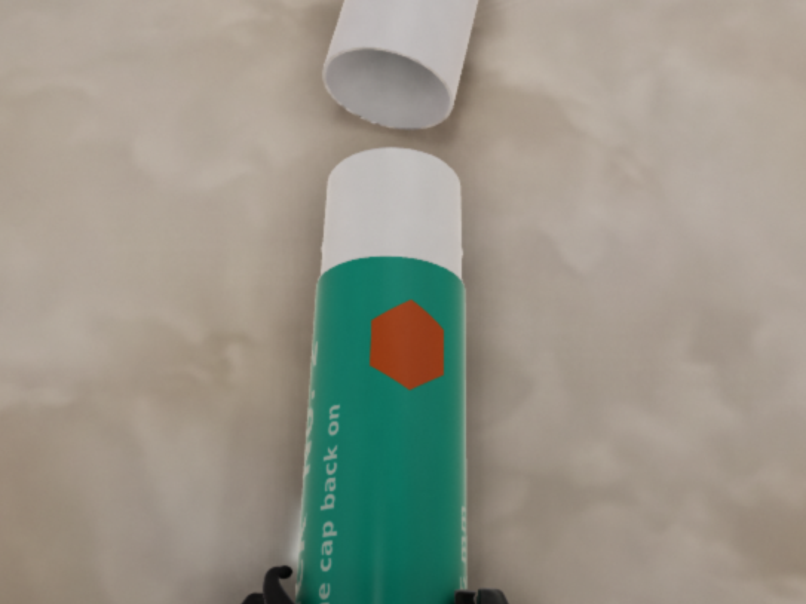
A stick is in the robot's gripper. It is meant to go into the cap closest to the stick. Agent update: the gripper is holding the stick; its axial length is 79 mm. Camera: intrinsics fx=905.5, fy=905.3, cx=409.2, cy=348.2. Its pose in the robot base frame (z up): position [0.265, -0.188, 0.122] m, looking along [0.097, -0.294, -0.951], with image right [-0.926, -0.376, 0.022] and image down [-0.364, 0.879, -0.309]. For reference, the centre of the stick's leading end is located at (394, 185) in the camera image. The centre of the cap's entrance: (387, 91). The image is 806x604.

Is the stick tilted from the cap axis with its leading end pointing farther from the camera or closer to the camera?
Farther

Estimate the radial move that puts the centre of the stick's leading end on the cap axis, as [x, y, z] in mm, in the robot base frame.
[4.8, 0.8, -3.6]

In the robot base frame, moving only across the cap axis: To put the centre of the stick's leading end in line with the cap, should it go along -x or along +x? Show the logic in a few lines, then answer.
Move right ≈ -4.3 mm, along [-0.98, -0.16, -0.14]
Move farther from the camera ≈ 4.2 mm, along [0.13, 0.02, -0.99]
x: -4.3 × -0.98 + 4.2 × 0.13 = 4.8 mm
Answer: +x

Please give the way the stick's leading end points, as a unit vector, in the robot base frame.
[0.35, -0.93, -0.09]

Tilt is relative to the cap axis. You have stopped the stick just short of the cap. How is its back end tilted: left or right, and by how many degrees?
Right, 11°

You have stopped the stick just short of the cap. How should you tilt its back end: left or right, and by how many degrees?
Left, 11°

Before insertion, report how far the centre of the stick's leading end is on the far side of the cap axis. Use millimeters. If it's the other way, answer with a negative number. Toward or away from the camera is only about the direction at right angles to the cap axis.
-4.2

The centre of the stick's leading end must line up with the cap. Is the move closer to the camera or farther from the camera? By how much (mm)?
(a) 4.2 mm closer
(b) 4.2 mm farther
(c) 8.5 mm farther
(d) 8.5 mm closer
b

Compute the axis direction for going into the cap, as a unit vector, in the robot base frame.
[0.16, -0.99, 0.00]
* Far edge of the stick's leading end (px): (385, 219)
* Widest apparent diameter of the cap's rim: 128 px
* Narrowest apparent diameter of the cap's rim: 70 px
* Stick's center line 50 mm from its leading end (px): (382, 562)
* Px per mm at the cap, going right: 7.0
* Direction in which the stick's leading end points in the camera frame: [0.02, -0.92, 0.39]
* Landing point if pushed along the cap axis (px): (421, 83)
